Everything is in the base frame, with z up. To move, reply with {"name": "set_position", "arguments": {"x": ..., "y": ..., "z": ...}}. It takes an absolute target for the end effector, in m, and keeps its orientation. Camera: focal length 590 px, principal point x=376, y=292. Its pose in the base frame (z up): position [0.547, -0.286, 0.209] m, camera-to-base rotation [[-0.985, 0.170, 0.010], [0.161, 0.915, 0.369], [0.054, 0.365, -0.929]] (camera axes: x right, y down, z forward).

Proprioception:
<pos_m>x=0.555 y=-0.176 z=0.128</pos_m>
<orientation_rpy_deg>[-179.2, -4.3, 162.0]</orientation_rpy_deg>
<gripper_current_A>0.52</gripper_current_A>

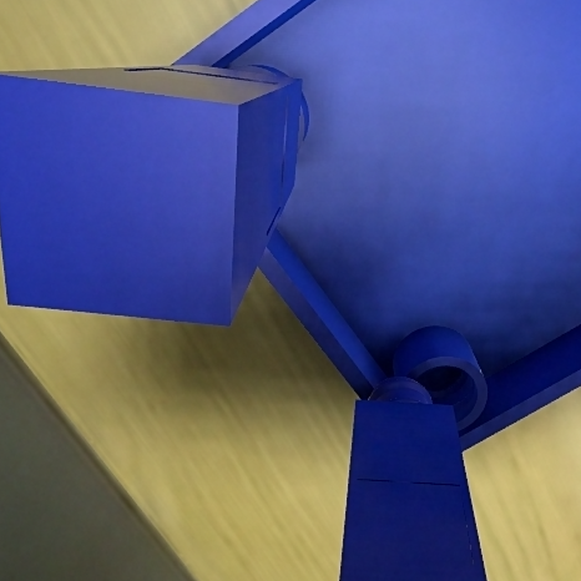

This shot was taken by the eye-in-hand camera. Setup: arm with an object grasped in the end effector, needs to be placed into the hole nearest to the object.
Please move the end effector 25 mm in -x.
{"name": "set_position", "arguments": {"x": 0.530, "y": -0.176, "z": 0.128}}

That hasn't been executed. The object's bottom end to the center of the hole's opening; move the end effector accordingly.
{"name": "set_position", "arguments": {"x": 0.539, "y": -0.174, "z": 0.127}}
